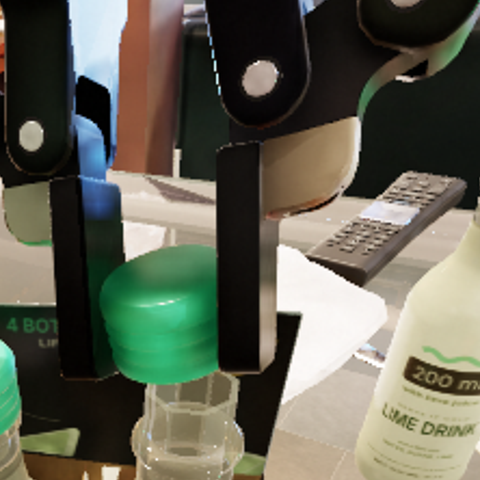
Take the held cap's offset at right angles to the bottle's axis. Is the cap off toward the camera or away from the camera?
toward the camera
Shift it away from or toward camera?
Away
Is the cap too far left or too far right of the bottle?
left
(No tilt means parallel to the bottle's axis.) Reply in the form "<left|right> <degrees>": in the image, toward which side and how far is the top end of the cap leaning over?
left 12
